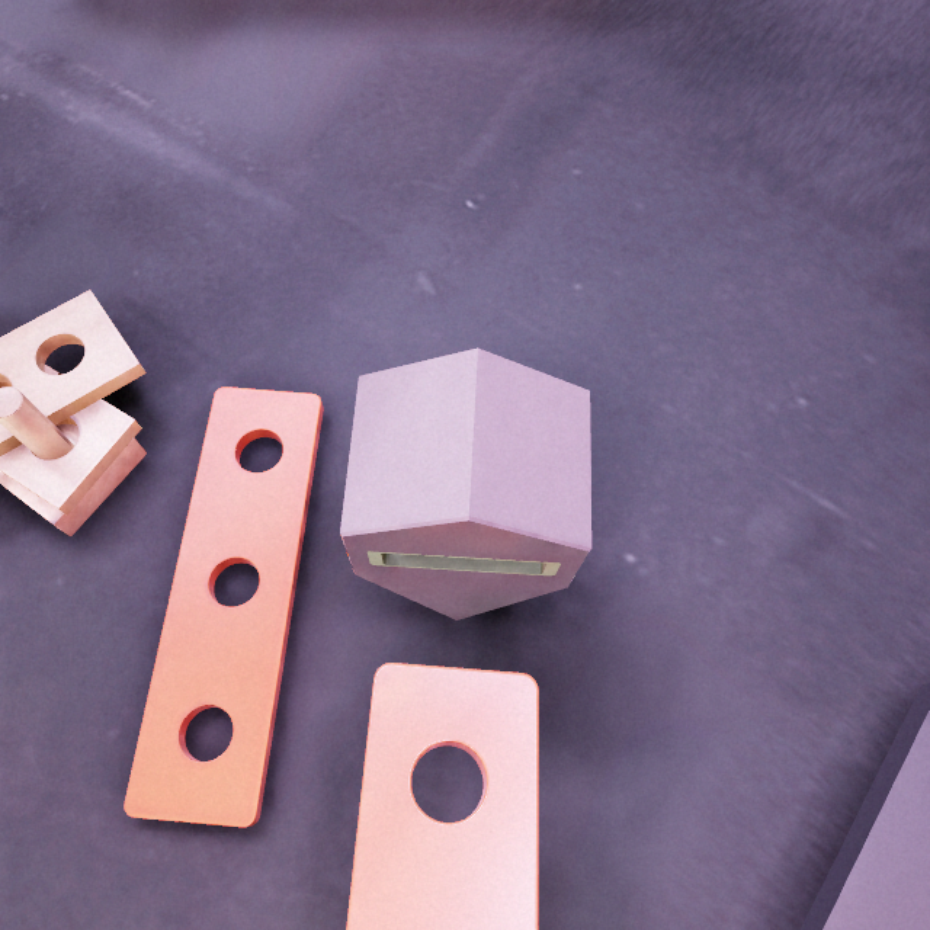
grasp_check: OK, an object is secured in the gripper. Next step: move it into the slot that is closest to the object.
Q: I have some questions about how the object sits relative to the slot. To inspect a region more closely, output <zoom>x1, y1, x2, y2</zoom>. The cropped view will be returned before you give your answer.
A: <zoom>120, 360, 690, 930</zoom>
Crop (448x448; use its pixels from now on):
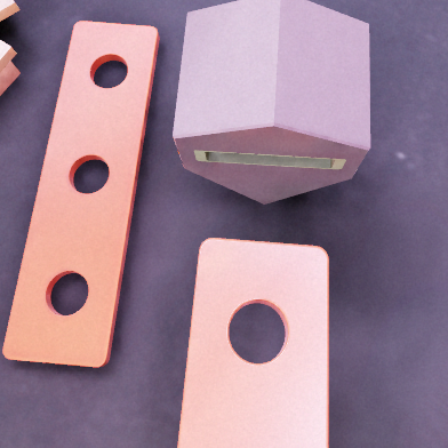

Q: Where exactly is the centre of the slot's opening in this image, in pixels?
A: [269, 160]

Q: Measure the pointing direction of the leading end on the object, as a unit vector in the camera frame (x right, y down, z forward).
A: [0.05, -0.89, 0.45]

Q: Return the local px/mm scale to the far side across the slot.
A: 1.1

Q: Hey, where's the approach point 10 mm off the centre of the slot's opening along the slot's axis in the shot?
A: [267, 200]

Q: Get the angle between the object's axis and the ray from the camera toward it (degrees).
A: 78

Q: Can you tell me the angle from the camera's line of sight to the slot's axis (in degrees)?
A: 74

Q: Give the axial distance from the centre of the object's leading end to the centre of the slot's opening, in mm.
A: 20.8

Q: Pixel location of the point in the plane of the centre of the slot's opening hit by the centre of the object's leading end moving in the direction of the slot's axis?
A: [269, 155]

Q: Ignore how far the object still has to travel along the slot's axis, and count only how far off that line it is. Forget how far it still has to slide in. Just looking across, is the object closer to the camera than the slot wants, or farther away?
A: closer

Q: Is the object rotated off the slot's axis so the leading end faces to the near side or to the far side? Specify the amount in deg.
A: 4° to the far side

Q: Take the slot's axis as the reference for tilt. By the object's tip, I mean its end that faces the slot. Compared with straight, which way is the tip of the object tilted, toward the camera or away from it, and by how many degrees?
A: Away from the camera, 4°
